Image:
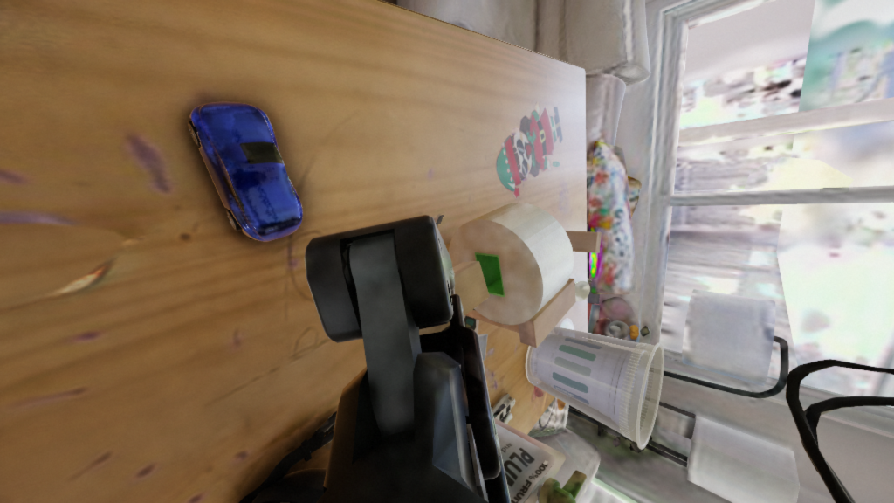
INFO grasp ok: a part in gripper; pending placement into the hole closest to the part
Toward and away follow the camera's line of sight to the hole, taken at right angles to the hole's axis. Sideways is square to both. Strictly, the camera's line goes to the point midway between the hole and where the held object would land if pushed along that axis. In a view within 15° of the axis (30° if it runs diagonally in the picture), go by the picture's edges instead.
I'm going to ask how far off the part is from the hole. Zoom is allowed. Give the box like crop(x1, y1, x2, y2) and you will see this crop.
crop(420, 210, 530, 320)
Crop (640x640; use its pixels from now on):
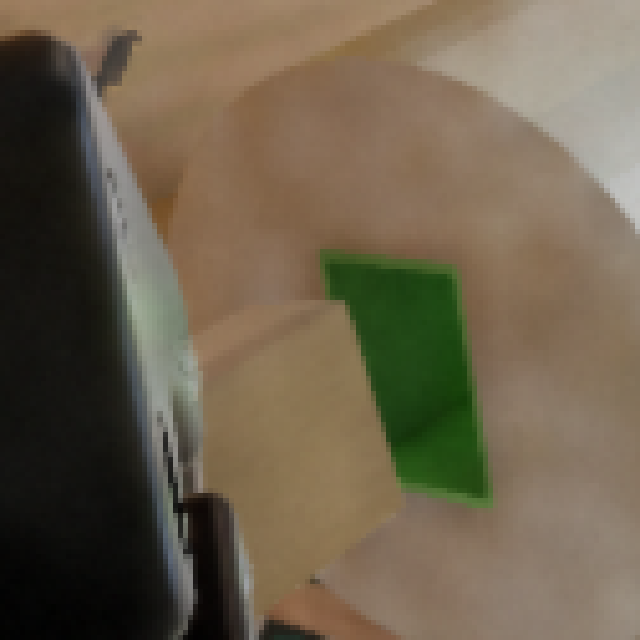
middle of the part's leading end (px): [329, 402]
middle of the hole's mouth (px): [405, 378]
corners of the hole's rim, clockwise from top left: [325, 260], [452, 275], [487, 499], [362, 471]
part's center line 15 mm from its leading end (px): [241, 460]
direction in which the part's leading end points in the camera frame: [0.68, -0.35, 0.64]
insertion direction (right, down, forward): [0.68, -0.35, 0.64]
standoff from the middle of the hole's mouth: 20.2 mm
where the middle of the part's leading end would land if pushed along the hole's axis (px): [434, 333]

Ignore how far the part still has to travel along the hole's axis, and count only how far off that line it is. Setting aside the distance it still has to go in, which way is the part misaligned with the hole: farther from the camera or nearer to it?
Nearer

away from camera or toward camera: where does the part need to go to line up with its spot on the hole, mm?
away from camera, 8.3 mm

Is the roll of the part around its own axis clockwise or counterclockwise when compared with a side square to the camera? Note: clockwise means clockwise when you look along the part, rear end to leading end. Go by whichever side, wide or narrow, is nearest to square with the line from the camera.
clockwise

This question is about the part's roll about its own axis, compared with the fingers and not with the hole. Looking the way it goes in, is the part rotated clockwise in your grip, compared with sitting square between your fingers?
No

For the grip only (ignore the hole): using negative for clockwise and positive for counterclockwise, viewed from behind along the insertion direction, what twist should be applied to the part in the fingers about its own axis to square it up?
-8.3°

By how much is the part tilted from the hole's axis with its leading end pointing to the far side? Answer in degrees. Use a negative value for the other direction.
0.2

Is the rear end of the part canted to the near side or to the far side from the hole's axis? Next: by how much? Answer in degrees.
near side, 0.2°

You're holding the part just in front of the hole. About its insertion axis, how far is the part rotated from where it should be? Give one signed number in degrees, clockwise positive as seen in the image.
-8.4°

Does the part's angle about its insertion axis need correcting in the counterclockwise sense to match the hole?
No.
